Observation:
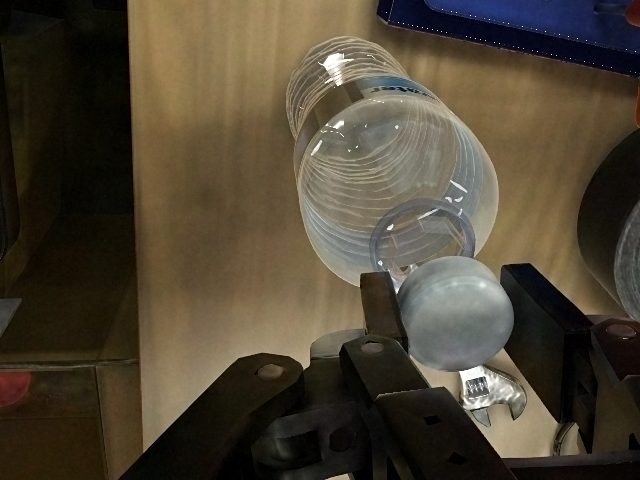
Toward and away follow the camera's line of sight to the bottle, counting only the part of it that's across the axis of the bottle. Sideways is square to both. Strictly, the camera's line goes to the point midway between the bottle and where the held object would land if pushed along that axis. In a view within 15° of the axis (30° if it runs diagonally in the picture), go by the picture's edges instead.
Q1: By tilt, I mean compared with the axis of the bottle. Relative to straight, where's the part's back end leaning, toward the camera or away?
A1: It's leaning away from the camera.
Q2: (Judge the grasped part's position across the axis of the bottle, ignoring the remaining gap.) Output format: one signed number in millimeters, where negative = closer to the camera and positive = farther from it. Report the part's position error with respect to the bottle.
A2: 3
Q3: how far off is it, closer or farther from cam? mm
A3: farther, 3 mm
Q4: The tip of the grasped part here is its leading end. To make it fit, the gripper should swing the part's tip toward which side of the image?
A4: Left
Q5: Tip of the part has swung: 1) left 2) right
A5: 2
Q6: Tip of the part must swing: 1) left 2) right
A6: 1
